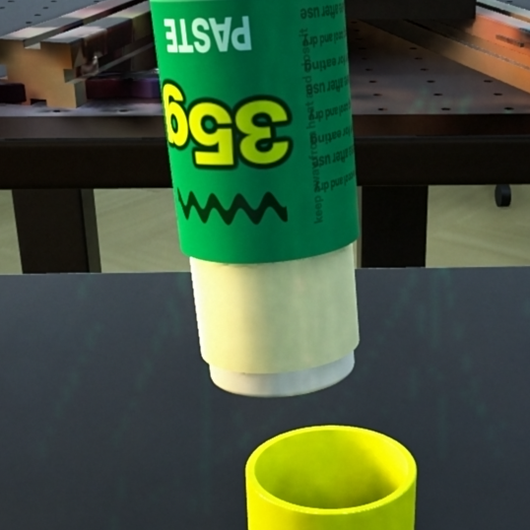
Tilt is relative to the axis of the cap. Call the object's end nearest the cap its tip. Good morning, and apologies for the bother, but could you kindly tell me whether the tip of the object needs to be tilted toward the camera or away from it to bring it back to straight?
Away
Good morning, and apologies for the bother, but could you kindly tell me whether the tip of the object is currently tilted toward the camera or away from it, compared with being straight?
Toward
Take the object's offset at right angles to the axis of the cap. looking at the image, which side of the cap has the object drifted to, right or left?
left
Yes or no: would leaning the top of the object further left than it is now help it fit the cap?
no
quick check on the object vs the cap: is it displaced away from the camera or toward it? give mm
away from the camera, 1.3 mm
